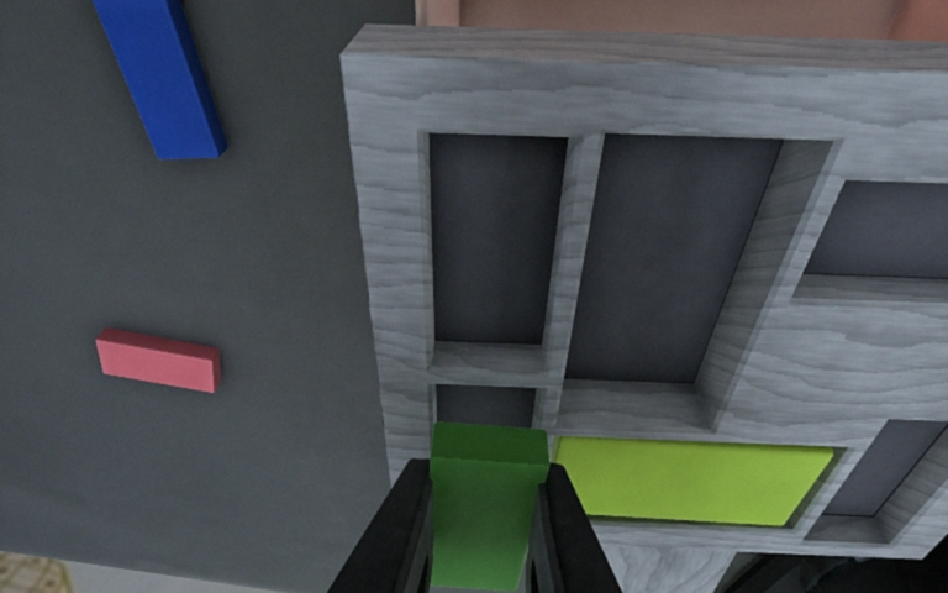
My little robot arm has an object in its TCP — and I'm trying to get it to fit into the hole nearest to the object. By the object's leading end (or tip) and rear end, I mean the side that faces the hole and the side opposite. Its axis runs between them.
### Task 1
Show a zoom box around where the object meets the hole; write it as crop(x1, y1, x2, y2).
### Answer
crop(270, 233, 630, 593)
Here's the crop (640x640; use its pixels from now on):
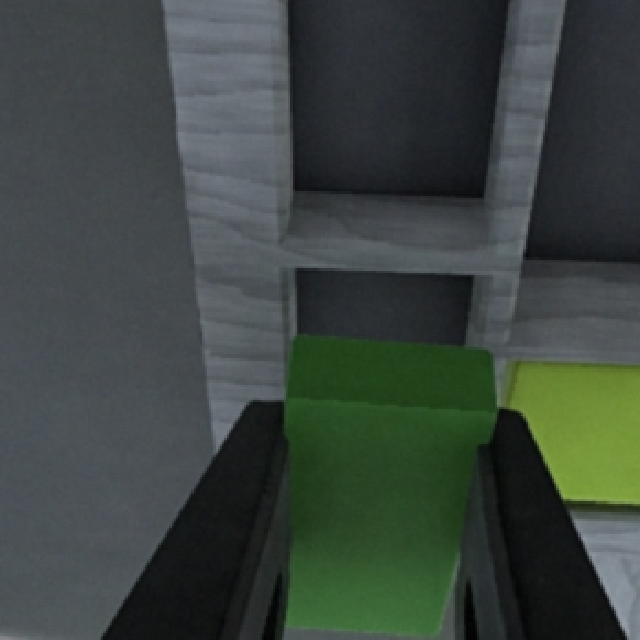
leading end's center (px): [374, 468]
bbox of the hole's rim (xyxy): [285, 270, 489, 513]
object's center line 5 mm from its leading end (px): [372, 511]
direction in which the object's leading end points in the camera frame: [0.03, -0.61, 0.79]
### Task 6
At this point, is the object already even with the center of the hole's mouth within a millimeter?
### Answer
no
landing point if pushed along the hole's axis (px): [376, 368]
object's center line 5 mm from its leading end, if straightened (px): [372, 511]
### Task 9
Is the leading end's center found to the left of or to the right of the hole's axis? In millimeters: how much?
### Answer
0.5 mm left
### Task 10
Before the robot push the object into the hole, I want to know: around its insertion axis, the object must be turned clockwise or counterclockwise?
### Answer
Counterclockwise
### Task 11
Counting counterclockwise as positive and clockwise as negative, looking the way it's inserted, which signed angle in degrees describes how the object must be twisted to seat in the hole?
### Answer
2.9°
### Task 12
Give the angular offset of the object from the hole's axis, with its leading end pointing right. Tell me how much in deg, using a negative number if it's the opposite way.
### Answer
0.0
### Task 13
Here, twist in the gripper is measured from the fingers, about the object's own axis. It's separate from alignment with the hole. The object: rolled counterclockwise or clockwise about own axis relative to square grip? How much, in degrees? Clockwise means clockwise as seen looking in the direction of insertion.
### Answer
2.4° clockwise
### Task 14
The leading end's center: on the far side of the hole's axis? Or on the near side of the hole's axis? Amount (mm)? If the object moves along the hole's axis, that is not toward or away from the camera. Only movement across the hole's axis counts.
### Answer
7.1 mm to the near side
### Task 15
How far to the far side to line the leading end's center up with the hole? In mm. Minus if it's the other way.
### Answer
7.1
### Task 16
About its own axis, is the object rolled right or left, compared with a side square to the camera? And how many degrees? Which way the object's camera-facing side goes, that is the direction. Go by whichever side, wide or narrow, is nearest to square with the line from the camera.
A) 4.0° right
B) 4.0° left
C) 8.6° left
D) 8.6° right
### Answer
A
